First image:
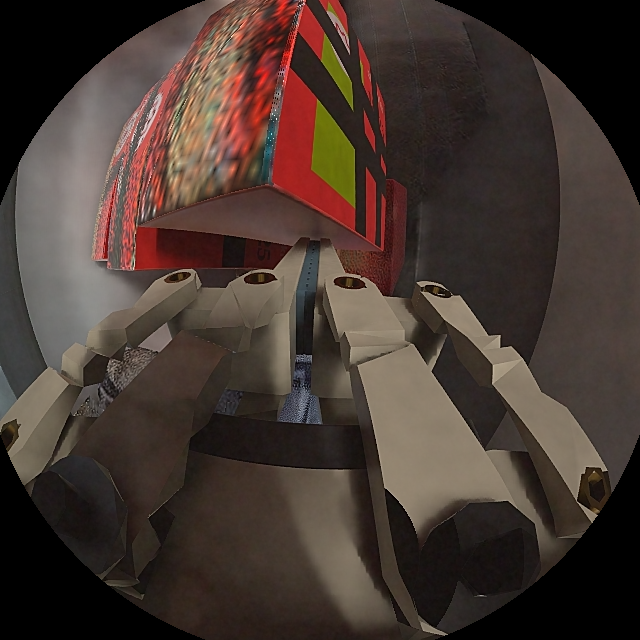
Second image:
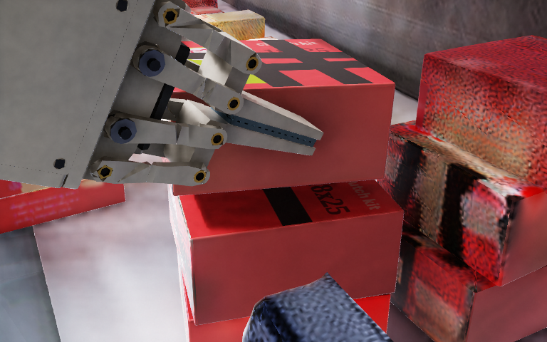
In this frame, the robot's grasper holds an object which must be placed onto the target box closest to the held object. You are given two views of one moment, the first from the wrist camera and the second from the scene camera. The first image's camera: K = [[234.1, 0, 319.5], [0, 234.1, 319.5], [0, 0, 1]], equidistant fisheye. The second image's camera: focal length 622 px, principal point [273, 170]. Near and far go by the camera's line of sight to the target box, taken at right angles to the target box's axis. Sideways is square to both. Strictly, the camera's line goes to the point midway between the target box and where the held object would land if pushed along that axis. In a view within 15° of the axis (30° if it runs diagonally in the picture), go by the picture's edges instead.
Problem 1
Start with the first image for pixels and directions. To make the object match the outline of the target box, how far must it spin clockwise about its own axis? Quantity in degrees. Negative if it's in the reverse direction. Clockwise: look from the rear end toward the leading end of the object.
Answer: 1
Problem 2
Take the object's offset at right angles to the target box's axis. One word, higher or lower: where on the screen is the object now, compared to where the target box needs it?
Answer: higher
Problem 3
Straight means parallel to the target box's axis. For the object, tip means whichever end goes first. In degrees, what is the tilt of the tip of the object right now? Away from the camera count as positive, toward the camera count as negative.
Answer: -3°
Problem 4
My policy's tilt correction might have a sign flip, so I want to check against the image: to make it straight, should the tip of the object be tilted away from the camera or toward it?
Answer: The tip should be tilted away from the camera.
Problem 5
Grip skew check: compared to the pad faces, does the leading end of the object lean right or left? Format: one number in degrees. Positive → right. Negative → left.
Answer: -66
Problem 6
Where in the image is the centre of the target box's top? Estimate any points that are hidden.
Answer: [247, 169]
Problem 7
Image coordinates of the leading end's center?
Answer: [260, 137]
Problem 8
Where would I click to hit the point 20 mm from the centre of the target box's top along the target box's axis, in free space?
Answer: [274, 162]
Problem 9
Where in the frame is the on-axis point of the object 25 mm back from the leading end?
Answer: [301, 125]
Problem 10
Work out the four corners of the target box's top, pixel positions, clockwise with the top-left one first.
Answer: [192, 48], [308, 134], [293, 270], [132, 272]
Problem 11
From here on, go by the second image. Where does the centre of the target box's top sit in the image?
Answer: [273, 176]
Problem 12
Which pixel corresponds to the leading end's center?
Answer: [257, 149]
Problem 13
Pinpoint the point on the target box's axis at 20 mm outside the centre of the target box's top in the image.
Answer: [273, 146]
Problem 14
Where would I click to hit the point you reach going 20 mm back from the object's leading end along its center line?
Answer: [257, 118]
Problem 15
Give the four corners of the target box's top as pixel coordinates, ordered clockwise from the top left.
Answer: [164, 148], [332, 132], [405, 210], [189, 239]
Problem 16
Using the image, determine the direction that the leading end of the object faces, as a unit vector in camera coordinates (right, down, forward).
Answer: [-0.04, 0.92, 0.39]
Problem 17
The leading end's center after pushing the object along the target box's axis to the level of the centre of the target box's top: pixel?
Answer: [257, 167]
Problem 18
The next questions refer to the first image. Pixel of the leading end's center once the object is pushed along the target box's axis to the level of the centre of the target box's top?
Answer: [244, 142]
